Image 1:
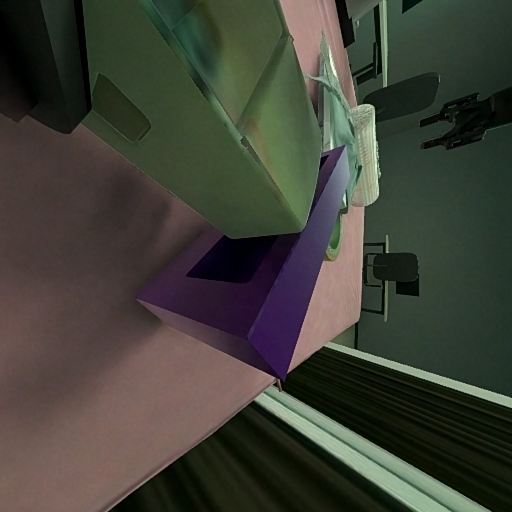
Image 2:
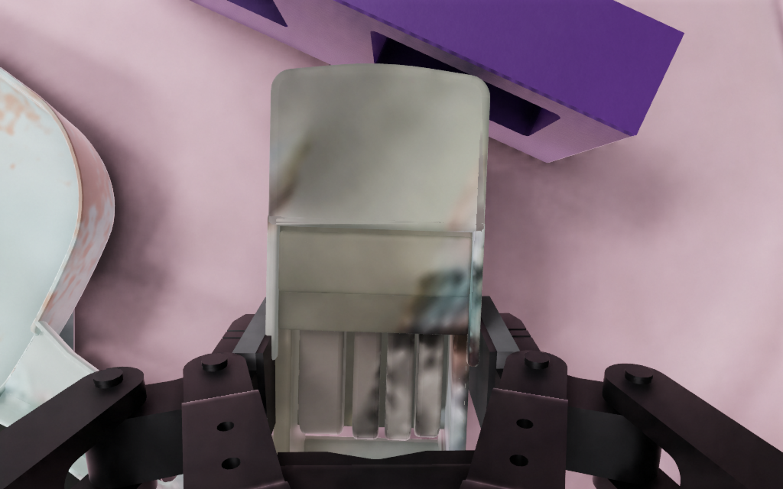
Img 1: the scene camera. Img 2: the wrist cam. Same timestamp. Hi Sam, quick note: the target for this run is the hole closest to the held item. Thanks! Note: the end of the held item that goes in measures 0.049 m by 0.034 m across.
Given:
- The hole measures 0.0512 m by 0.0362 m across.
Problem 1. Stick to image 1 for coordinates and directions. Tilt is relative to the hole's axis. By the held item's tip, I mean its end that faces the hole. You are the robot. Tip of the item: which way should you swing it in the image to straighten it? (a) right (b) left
b
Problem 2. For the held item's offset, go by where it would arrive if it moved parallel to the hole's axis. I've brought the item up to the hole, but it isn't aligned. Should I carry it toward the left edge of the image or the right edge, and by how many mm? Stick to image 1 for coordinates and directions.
The left edge, 22.4 mm
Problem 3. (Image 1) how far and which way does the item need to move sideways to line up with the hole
22.4 mm left
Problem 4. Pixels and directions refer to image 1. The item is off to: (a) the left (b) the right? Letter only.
b
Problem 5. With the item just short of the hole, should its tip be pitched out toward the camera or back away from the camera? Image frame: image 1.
Out toward the camera
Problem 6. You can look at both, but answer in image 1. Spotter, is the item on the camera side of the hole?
No
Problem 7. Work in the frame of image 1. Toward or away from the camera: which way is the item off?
Away from the camera
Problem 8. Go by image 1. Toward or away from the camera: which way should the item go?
Toward the camera
